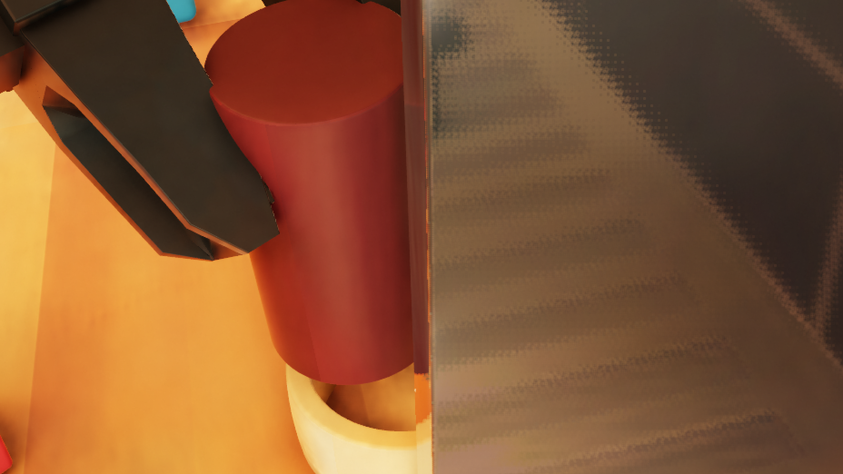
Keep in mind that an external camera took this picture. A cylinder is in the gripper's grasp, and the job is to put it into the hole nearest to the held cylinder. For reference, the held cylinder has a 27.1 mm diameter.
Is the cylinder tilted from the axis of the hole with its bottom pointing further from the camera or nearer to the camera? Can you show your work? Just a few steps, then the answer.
Bottom at [354, 316]
50 mm back along its center line: [311, 59]
If it were straight, that would be at [310, 35]
The difference has a component of 21.6 px nearer to the camera
At about 3.83 px/mm, that's 21.6 / 3.83 = 5.6 mm
Its top leans asin(5.6 / 50) = 6° that way, so its bottom points further from the camera
=> further

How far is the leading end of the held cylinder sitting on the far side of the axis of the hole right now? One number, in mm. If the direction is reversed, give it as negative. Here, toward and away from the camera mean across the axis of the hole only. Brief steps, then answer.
Bottom at [354, 316], hole at [408, 352]
Gap along the axis ≈ 9.6 mm
Pushed straight in, it lands at [361, 359]
Its miss has a component of 0.8 px nearer to the camera
Scale that way ≈ 4.37 px/mm
Offset = 0.8 / 4.37 = 0.2 mm
=> -0.2
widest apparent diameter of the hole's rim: 201 px
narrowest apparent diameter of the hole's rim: 143 px
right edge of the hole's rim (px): [508, 338]
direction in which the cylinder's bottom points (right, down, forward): [0.09, 0.70, 0.70]
